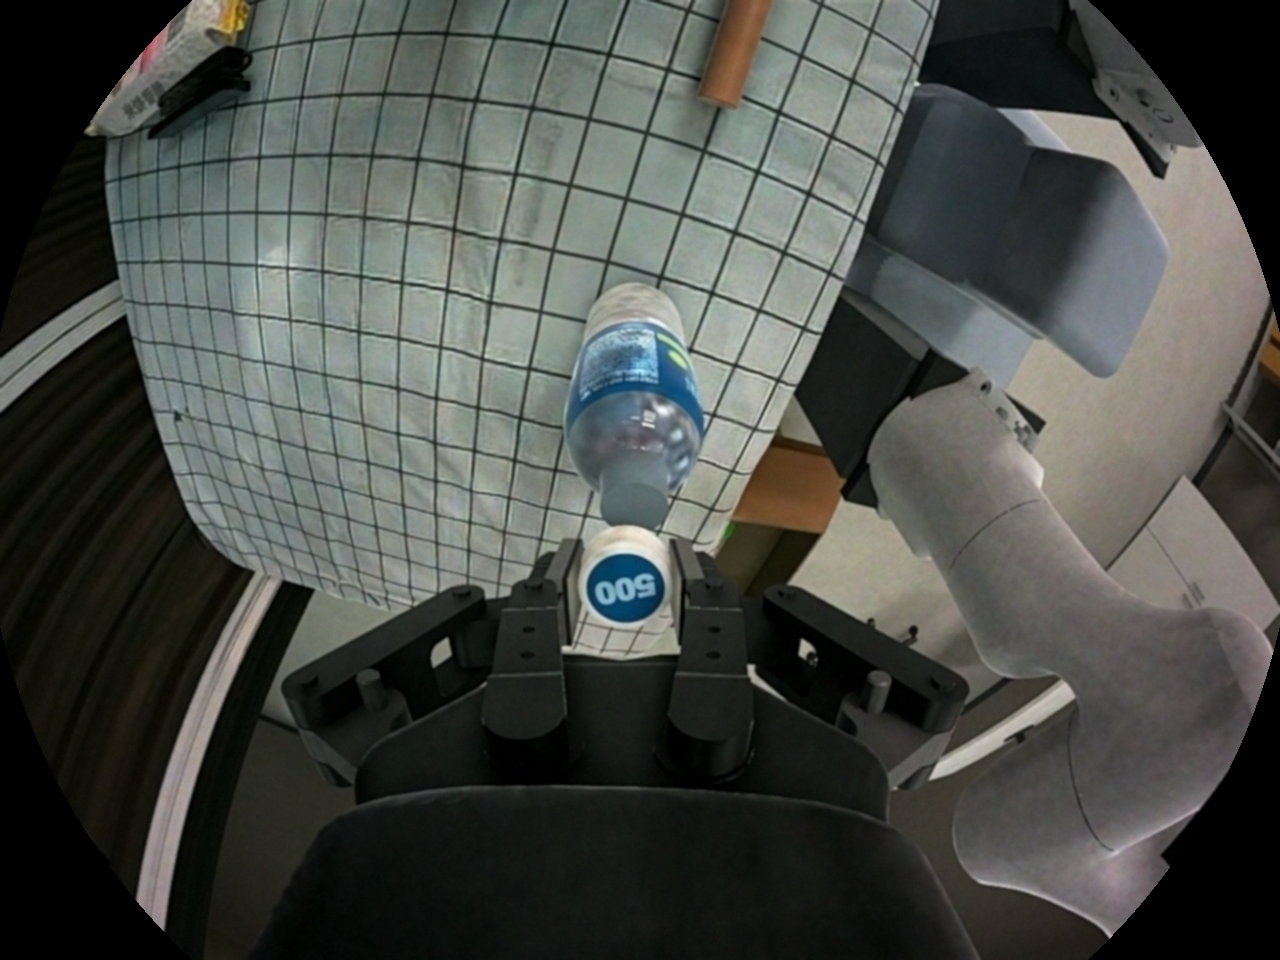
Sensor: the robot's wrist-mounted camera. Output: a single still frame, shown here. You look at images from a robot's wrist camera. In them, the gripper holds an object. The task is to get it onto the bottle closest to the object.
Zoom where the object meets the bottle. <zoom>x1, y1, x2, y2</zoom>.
<zoom>550, 460, 760, 670</zoom>
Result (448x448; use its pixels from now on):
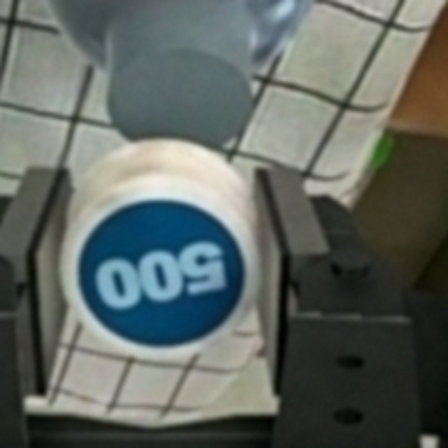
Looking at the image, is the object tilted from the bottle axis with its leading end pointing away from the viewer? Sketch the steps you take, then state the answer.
If it were straight, the object would be seen about 51° from end-on
It's seen about 24° from end-on
Its tail end leans 51 - 24 = 27° toward the viewer, so its leading end points away from the viewer
Answer: yes
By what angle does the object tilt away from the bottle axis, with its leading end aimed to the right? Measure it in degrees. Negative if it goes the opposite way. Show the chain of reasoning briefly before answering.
Leading end at [162, 229]
10 mm back along its center line: [161, 255]
If it were straight, that would be at [161, 278]
The difference has a component of 0.2 px to the right
At about 6.46 px/mm, that's 0.2 / 6.46 = 0.0 mm
Its tail end leans asin(0.0 / 10) = 0° that way
Answer: 0
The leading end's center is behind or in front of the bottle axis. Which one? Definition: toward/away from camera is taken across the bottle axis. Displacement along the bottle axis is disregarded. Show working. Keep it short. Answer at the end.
Leading end at [162, 229], bottle at [180, 105]
Gap along the axis ≈ 18.1 mm
Pushed straight on, it lands at [163, 150]
Its miss has a component of 44.9 px away from the viewer
Scale that way ≈ 4.12 px/mm
Offset = 44.9 / 4.12 = 10.9 mm
Answer: behind
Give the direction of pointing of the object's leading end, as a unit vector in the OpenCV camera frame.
[-0.02, -0.22, 0.98]
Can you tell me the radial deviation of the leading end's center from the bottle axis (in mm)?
11.3
